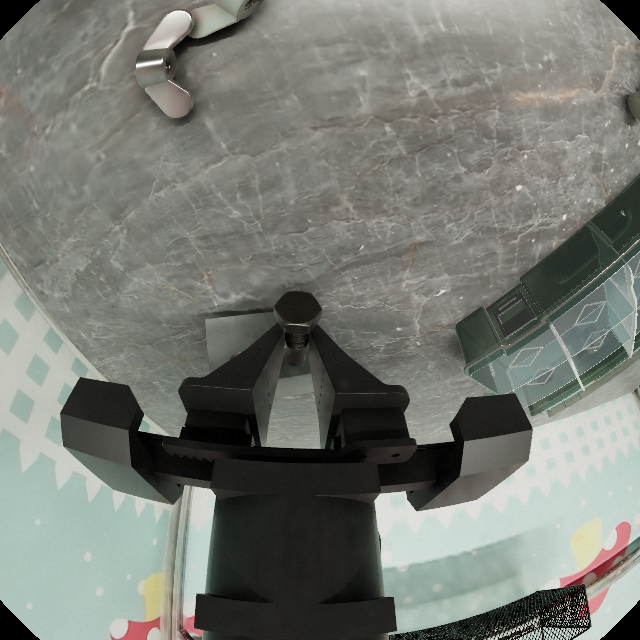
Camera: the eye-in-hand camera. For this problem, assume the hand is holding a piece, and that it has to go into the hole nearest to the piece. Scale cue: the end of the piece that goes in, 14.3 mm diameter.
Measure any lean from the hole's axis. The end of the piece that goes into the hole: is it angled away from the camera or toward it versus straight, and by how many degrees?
Away from the camera, 8°
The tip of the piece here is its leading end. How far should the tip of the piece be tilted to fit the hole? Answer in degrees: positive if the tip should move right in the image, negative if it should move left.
-4°
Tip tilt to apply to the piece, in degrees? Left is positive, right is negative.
+4°
